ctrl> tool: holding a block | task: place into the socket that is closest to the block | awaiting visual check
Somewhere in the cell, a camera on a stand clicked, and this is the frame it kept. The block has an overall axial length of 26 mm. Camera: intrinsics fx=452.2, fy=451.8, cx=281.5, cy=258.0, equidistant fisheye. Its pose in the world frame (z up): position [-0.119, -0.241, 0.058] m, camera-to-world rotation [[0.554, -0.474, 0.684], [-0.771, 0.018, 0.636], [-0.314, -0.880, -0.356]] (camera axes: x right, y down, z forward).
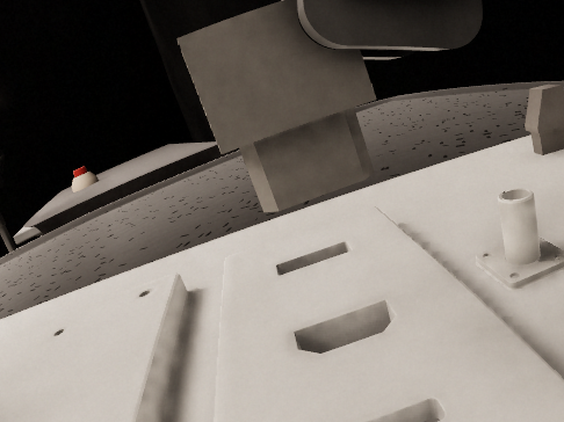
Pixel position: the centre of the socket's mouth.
(345, 328)
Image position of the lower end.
(317, 189)
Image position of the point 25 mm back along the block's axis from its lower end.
(257, 22)
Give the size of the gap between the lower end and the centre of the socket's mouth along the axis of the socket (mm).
28 mm
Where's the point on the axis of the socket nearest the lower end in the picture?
(299, 183)
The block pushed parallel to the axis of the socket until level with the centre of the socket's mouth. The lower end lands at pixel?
(364, 345)
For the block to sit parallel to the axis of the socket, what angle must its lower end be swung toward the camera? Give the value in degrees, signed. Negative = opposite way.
0
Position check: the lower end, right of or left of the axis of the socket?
right
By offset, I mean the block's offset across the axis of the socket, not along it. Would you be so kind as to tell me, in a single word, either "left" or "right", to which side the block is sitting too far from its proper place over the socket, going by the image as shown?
right
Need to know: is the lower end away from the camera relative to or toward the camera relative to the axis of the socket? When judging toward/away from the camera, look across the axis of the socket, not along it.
toward
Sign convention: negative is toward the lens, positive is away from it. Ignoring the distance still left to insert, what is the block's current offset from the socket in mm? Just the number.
-7
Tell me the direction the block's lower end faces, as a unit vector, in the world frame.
[0.02, -0.01, -1.00]
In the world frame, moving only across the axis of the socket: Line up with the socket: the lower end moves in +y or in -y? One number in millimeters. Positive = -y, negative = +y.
-6
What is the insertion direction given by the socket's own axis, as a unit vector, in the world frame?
[0.00, 0.00, -1.00]
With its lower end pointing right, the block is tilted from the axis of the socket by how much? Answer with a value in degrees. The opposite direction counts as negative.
1
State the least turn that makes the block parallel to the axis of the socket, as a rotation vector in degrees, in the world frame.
[1, 1, 0]
